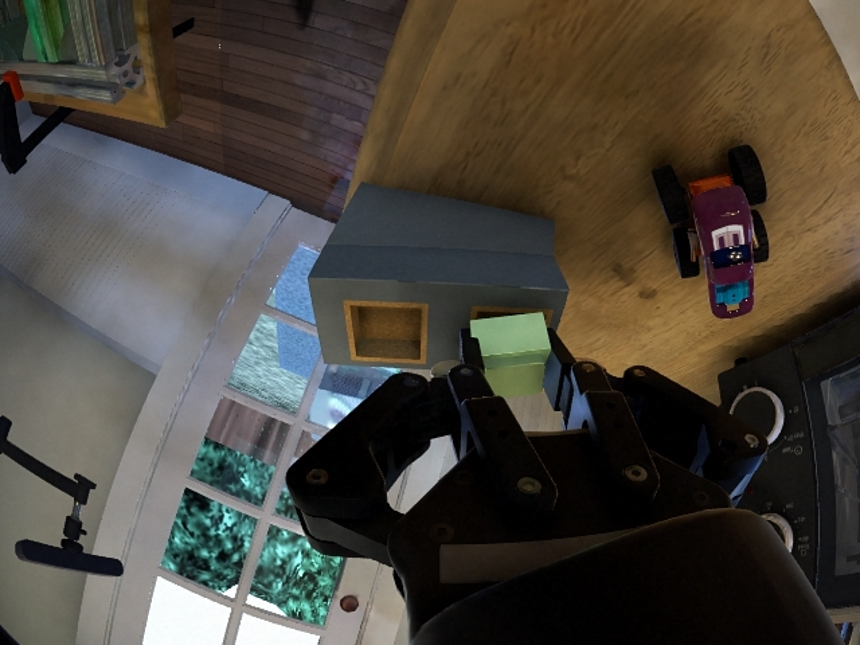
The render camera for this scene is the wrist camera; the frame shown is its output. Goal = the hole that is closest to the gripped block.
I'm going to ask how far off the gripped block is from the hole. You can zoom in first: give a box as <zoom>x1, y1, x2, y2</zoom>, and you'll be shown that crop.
<zoom>460, 250, 600, 390</zoom>
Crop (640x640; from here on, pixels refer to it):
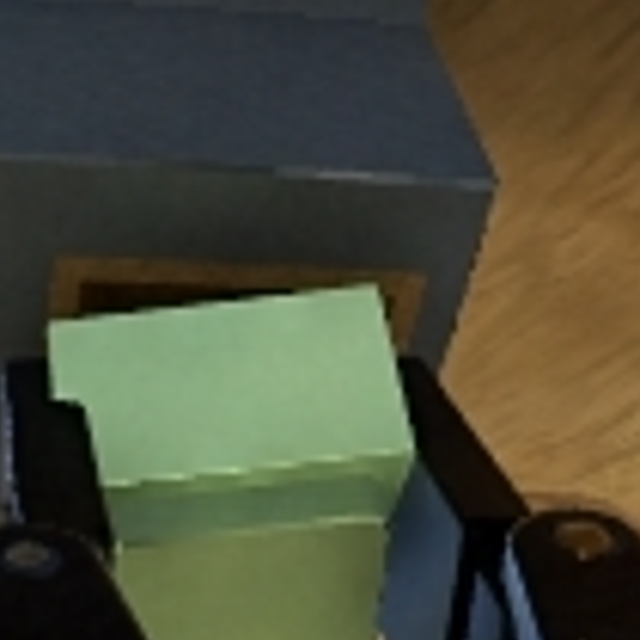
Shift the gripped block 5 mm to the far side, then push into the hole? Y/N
No. Swing the gripped block's rear end 11° to the near side, pivoting on its leading end. Roll it 12° clockwise, as seen from its rear end. Then make that move, and guide it straight in.
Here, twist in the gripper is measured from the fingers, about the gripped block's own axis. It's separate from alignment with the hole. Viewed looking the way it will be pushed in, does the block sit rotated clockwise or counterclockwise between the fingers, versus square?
counterclockwise
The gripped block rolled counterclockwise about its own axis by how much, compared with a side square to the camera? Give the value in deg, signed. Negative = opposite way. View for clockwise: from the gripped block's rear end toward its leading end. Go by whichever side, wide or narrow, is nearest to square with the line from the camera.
-4
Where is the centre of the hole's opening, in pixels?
(215, 409)
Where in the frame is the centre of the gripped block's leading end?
(217, 403)
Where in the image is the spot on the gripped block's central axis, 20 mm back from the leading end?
(241, 572)
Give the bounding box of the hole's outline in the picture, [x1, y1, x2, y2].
[46, 279, 396, 521]
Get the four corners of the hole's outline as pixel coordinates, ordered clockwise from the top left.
(80, 279), (396, 295), (329, 521), (46, 512)
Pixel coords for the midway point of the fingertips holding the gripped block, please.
(206, 447)
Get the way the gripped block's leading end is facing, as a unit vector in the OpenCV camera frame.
[0.01, -0.77, 0.64]
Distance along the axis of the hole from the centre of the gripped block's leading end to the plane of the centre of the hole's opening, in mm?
4 mm
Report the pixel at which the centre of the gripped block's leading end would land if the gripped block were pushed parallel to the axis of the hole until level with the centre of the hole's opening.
(211, 375)
